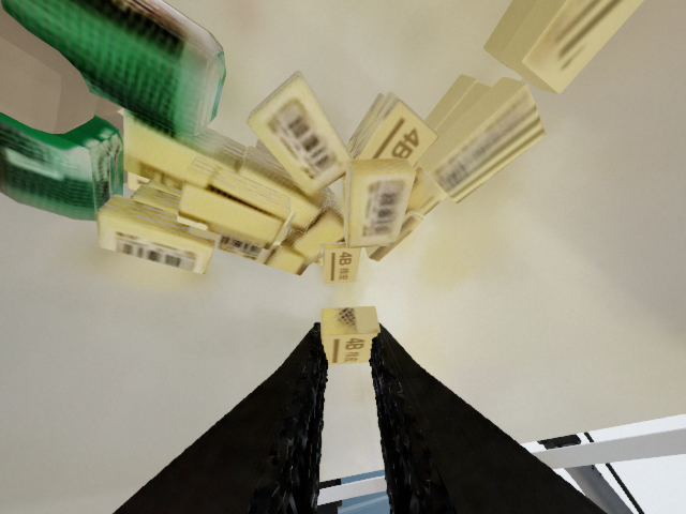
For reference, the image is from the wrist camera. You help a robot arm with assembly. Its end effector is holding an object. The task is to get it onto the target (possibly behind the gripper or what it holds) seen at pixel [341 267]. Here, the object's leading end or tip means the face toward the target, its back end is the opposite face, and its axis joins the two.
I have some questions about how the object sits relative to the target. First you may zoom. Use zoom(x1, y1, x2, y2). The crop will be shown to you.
zoom(260, 210, 440, 390)
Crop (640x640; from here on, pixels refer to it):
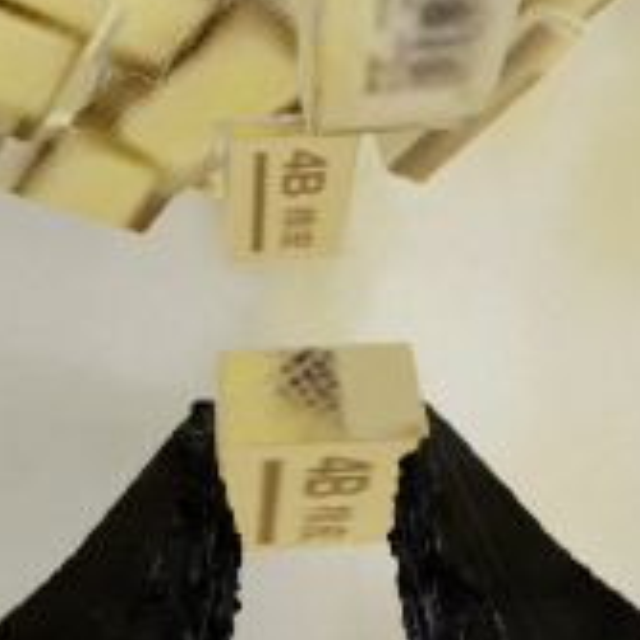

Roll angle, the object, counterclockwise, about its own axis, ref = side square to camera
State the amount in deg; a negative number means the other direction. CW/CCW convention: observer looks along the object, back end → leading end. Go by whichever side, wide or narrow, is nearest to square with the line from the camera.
-6

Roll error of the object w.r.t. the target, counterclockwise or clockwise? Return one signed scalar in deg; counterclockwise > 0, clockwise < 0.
0

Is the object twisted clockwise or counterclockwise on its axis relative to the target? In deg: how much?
0°

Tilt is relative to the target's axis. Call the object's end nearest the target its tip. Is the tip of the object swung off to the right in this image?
Yes.

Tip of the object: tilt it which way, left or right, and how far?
3° to the left

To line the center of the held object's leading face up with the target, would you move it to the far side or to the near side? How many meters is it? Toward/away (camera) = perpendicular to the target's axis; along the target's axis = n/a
near side, 0.004 m

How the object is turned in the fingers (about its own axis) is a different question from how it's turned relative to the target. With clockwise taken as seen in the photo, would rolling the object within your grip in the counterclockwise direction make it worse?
No

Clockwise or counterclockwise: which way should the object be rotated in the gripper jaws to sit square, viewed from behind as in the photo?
Counterclockwise

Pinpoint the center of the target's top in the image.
[289, 203]

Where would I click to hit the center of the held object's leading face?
[304, 410]

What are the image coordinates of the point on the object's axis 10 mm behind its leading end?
[312, 493]

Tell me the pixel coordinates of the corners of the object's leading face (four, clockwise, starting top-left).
[214, 345], [412, 337], [373, 460], [218, 469]

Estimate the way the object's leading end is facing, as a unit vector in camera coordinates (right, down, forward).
[-0.08, -0.73, 0.68]

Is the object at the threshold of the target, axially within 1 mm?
no

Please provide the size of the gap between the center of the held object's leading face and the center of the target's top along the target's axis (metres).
0.030 m

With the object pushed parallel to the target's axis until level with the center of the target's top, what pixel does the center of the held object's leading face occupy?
[275, 223]

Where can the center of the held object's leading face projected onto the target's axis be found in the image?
[322, 392]

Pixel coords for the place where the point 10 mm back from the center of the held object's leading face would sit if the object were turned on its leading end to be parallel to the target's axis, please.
[317, 492]
